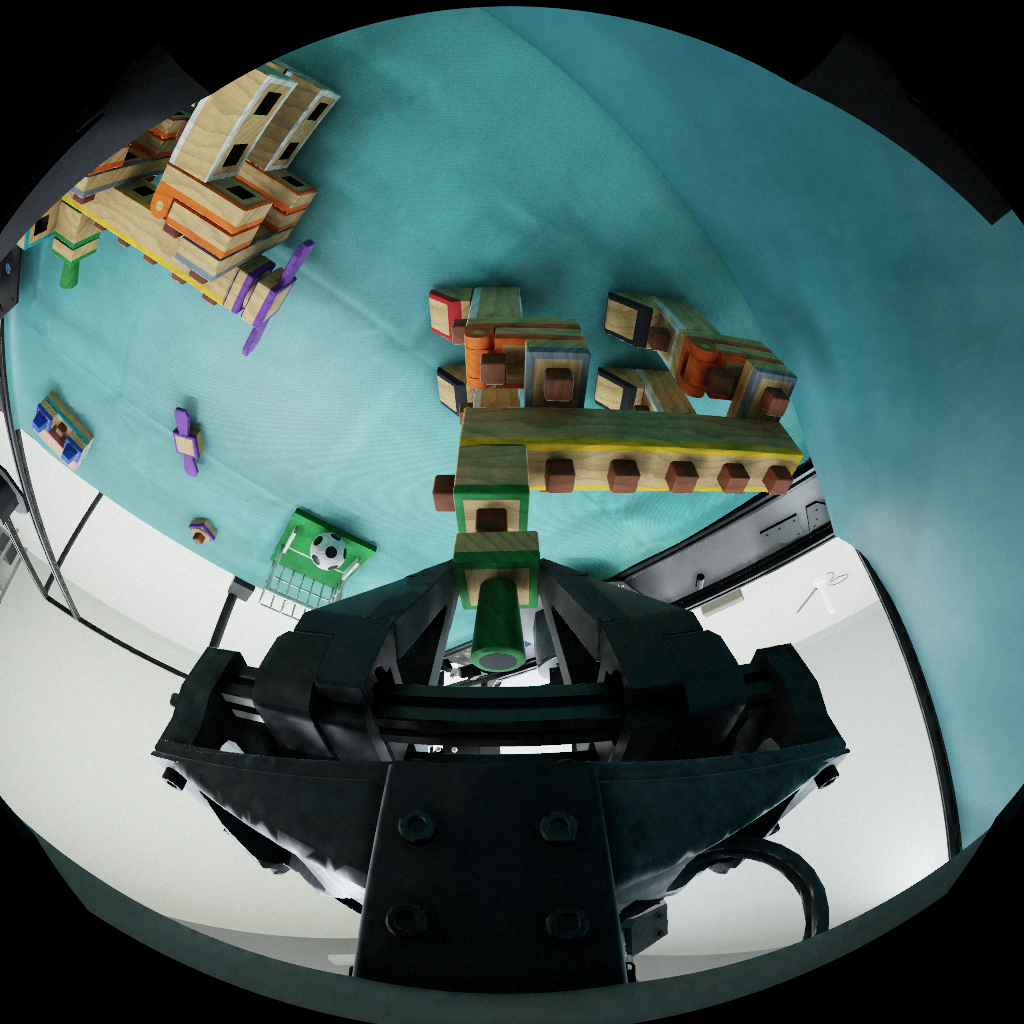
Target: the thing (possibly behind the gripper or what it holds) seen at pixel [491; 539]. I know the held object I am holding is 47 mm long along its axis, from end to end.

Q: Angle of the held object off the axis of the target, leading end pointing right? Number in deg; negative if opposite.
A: 0
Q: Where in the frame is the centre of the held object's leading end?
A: (498, 556)
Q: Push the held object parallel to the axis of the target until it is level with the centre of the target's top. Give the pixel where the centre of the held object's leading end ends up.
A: (498, 542)
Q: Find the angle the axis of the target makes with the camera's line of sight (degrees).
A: 52
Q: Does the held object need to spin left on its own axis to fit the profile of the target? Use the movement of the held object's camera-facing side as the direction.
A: No
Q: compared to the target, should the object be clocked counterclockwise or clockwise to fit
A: clockwise
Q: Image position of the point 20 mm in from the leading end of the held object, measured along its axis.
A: (498, 597)
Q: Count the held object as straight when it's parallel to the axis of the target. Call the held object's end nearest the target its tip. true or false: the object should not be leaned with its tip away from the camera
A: true
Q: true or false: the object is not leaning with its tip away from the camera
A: false
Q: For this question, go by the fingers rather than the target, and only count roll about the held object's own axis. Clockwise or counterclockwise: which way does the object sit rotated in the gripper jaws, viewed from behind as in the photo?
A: Counterclockwise
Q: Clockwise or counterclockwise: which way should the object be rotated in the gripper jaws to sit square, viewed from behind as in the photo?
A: Clockwise
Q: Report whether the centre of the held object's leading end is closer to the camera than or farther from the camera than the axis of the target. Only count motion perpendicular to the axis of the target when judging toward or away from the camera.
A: Farther
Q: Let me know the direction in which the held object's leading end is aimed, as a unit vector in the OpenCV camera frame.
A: [-0.02, -0.68, 0.73]
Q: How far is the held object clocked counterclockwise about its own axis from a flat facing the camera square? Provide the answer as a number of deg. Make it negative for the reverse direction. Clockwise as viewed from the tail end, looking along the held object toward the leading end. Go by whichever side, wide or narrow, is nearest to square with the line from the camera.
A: +3
